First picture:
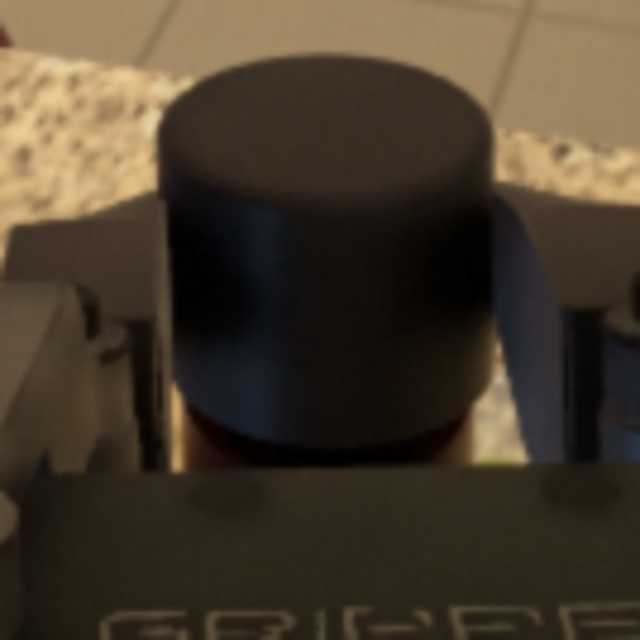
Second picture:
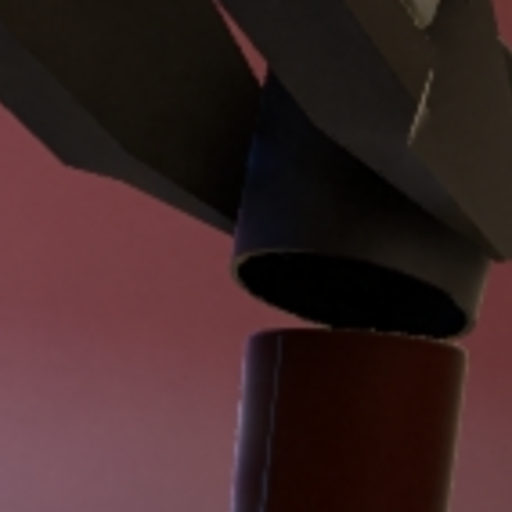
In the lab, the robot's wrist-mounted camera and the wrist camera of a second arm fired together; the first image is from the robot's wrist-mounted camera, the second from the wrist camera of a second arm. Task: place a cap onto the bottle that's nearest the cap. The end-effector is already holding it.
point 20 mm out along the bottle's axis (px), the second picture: (377, 142)
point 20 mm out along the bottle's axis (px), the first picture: (321, 205)
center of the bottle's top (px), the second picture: (357, 341)
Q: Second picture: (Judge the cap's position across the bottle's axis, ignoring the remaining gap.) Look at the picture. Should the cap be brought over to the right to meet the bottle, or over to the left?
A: right
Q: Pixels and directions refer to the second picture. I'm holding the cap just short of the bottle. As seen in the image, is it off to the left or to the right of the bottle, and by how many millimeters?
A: To the left, 1.1 mm
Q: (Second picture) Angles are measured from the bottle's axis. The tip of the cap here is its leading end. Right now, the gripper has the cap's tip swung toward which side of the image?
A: Left
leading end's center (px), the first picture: (329, 352)
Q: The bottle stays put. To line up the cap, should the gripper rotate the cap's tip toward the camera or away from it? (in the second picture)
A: Rotate the tip 8° away from the camera.
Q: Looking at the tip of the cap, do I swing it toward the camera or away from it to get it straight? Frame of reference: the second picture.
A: Away
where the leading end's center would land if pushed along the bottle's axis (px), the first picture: (330, 386)
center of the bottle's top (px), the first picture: (326, 371)
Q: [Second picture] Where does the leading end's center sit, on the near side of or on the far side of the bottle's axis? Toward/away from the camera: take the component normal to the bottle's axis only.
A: near side
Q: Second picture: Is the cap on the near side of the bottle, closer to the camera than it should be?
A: Yes
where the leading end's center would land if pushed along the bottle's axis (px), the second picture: (348, 339)
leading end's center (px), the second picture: (352, 299)
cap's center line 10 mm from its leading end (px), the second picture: (373, 204)
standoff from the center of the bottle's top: 4.2 mm
